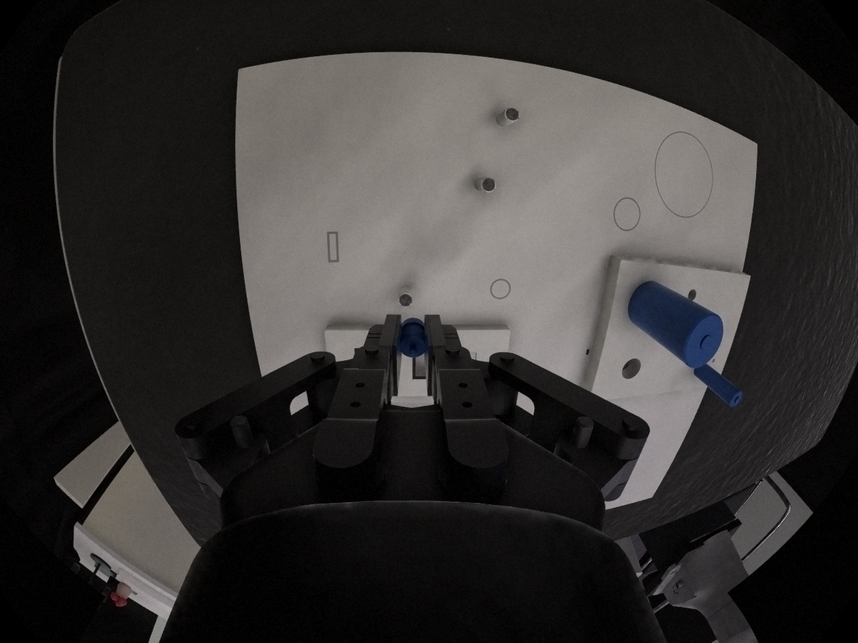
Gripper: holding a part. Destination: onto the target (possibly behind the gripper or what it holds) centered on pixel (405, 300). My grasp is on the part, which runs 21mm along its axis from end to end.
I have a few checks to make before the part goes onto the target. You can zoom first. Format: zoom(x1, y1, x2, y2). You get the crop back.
zoom(350, 280, 450, 380)
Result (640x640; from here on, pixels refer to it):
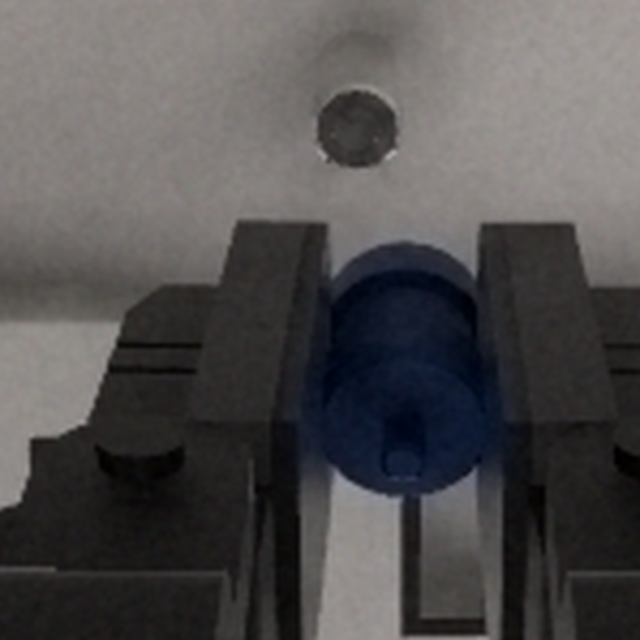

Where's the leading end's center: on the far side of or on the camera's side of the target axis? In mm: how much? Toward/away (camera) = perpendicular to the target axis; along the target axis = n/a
Far side, 6 mm

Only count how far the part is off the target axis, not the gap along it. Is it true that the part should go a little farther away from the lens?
No

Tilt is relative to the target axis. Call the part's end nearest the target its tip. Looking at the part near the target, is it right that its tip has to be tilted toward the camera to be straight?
No

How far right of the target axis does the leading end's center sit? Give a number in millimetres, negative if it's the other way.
4

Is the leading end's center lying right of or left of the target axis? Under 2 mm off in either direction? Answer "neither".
Right

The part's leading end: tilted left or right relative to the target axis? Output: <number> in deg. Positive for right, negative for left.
2

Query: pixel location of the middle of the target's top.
[357, 129]

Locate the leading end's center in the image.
[405, 312]

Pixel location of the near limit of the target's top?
[356, 84]

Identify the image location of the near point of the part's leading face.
[403, 239]

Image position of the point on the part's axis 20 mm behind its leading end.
[403, 460]

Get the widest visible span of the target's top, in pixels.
94 px

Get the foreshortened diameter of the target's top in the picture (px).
89 px

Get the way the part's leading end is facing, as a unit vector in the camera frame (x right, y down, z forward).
[-0.03, -0.48, 0.88]

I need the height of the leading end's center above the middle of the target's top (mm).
26 mm

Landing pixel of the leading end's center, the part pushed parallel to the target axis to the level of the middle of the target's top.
[399, 192]

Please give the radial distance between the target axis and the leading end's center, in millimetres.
7 mm

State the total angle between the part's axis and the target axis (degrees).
6°
